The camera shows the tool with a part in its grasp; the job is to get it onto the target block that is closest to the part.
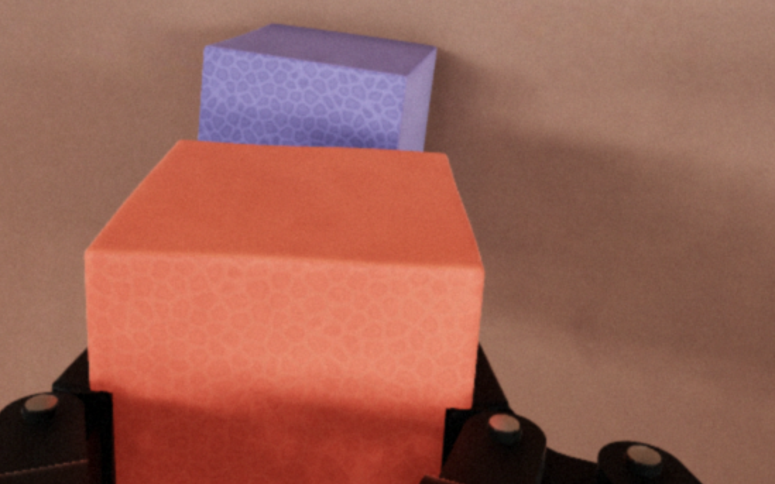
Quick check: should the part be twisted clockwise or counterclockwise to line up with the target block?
clockwise

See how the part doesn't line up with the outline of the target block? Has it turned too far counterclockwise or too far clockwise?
counterclockwise

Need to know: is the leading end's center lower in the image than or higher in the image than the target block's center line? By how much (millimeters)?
Lower, 12.5 mm

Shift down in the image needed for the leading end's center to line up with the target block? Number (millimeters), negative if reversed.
-12.5

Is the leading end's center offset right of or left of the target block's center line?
Right

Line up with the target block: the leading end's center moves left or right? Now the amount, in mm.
Left, 17.4 mm

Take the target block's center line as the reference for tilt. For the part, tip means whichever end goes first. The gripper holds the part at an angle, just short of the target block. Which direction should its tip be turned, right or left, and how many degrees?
Right, 12 degrees

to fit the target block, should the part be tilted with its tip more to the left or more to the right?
right

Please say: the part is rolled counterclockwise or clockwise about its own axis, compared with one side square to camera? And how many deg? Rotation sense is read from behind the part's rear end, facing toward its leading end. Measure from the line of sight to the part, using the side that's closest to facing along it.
Counterclockwise, 8°

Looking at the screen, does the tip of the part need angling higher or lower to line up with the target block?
Lower

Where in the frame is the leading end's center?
(307, 269)

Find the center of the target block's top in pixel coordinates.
(292, 162)

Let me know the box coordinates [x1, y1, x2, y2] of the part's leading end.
[176, 137, 447, 391]

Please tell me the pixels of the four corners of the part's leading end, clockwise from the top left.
(176, 137), (447, 151), (428, 391), (178, 378)

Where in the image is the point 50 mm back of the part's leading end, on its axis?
(283, 398)

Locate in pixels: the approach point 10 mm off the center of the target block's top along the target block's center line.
(281, 172)

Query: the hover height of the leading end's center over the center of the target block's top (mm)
43.7 mm

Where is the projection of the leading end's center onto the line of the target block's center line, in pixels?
(235, 213)

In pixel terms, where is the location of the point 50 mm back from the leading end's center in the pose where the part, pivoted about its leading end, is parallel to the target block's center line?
(224, 386)

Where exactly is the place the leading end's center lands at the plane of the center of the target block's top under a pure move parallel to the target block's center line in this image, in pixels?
(351, 208)
